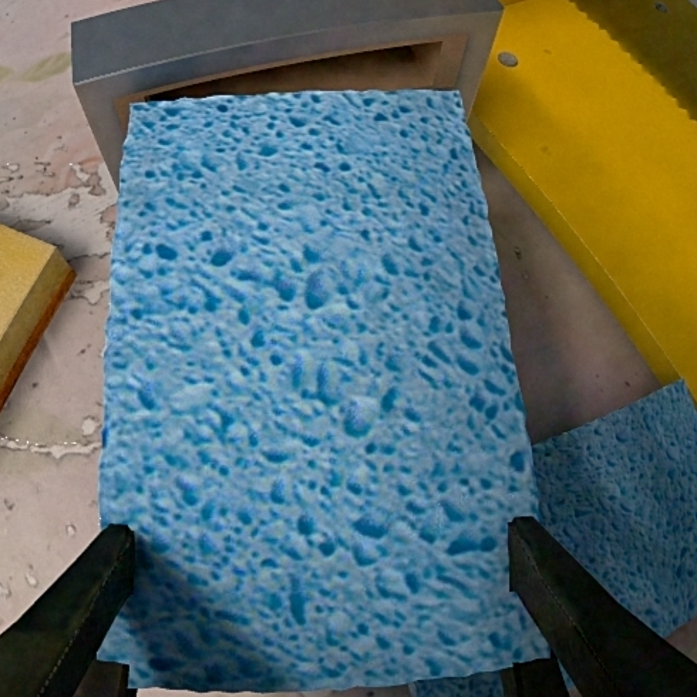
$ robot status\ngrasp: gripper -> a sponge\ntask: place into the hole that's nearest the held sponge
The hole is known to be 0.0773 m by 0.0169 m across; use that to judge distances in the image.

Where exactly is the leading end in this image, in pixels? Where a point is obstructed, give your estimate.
[295, 112]
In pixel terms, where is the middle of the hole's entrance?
[300, 86]
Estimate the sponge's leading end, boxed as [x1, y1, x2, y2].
[129, 86, 459, 143]
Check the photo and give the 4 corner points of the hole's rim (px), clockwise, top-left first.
[143, 95], [443, 40], [432, 85], [156, 140]
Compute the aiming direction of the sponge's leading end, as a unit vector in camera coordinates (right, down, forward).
[-0.04, -0.91, 0.41]
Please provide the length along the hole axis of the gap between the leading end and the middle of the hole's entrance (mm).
12 mm
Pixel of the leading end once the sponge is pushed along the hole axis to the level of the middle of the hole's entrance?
[282, 79]
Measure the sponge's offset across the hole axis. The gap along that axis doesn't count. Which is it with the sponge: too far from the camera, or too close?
Too close to the camera, 5 mm.
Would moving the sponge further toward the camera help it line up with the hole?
No
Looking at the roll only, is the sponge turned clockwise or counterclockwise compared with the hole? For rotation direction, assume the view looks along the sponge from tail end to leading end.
counterclockwise
